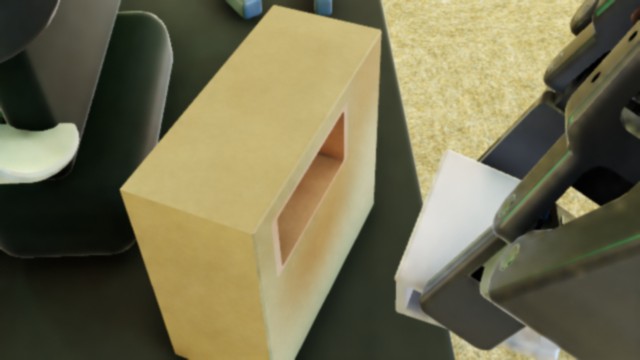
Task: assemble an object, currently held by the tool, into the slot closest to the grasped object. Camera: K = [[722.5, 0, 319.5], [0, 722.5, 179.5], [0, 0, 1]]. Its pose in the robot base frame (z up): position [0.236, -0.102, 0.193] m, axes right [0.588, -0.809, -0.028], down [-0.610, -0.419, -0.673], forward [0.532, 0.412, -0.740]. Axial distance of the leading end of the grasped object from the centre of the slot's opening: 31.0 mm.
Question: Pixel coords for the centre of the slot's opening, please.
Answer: (313, 186)
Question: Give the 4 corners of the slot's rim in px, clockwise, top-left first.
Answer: (343, 110), (343, 160), (282, 267), (276, 218)
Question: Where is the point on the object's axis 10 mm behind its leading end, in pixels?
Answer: (455, 238)
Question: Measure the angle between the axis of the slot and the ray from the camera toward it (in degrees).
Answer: 73°
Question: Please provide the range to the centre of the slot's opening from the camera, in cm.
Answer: 20.2 cm
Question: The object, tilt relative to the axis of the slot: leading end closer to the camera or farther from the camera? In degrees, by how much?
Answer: 0°
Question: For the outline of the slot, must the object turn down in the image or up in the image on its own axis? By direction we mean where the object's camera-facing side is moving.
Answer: Up
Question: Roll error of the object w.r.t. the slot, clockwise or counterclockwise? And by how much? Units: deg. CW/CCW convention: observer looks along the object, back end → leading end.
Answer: Counterclockwise, 7°
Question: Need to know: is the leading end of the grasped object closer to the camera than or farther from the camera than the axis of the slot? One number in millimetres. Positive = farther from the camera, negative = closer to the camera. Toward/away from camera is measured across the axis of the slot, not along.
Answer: +3.2
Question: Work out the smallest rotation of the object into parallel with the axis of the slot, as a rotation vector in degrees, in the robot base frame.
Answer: [0, 0, -1]
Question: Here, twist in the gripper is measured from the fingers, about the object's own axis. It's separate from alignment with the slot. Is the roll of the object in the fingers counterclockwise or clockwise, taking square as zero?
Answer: Counterclockwise
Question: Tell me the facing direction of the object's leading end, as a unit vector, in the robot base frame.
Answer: [-0.23, 0.97, 0.00]
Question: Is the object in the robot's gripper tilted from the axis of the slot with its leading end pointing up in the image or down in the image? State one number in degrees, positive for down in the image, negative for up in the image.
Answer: +1
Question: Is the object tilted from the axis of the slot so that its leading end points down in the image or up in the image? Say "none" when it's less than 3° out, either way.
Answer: none
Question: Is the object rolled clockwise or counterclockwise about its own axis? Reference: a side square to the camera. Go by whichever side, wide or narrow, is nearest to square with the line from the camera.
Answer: Clockwise
